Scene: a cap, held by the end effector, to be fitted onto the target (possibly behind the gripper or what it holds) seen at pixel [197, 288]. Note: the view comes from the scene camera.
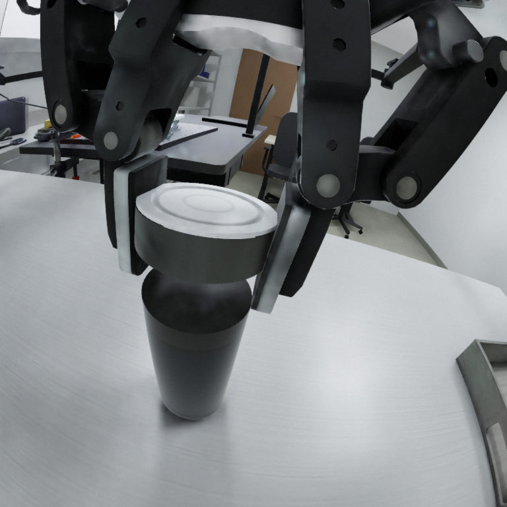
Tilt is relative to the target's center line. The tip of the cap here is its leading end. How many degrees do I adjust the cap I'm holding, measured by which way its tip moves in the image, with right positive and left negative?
2°

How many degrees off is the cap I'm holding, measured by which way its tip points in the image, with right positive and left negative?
-2°

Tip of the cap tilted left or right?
Left

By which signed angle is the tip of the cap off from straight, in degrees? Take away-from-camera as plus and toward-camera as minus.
-5°

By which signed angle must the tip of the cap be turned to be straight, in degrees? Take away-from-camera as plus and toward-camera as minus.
+5°

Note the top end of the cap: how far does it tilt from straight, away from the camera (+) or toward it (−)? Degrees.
5°

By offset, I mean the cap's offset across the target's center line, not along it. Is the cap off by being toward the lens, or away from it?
Toward the lens, 2.6 mm.
